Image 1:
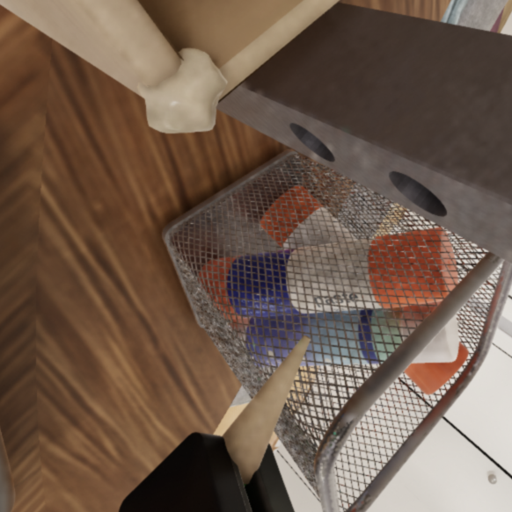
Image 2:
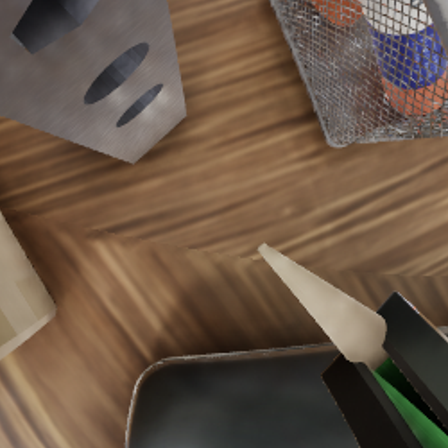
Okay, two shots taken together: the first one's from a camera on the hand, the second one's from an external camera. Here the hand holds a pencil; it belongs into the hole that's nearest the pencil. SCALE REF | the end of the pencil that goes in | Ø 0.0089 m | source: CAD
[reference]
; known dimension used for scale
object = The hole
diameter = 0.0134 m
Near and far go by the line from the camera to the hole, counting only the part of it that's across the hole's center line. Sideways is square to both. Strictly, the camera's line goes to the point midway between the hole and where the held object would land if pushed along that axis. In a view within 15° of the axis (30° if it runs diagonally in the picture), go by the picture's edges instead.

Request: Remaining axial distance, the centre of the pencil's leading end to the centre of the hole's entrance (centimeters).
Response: 3.34 cm
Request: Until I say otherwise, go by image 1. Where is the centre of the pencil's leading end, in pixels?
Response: (307, 336)
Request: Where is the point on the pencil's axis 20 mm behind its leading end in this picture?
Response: (247, 439)
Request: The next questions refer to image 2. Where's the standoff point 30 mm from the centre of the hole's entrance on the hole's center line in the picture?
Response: (251, 222)
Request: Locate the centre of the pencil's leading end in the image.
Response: (260, 246)
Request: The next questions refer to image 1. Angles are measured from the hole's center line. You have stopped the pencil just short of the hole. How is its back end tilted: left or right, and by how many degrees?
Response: Right, 7°
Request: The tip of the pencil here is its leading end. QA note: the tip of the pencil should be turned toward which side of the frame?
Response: Right
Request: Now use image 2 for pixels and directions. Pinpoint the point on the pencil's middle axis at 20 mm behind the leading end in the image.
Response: (356, 330)
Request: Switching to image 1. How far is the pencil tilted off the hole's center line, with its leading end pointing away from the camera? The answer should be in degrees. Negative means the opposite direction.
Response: -5
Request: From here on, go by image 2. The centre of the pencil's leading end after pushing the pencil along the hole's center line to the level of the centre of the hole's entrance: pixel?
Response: (109, 79)
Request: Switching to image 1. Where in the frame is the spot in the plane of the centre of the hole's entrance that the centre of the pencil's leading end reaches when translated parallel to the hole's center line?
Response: (418, 192)
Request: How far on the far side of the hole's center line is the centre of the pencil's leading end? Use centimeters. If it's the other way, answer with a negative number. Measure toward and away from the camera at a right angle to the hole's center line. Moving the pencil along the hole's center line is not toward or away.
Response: -0.16
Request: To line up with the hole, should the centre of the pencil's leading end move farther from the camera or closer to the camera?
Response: Farther
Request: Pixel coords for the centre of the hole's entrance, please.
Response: (417, 194)
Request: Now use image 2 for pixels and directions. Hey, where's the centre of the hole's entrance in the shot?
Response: (117, 74)
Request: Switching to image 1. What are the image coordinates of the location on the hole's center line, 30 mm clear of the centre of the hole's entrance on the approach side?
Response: (319, 321)
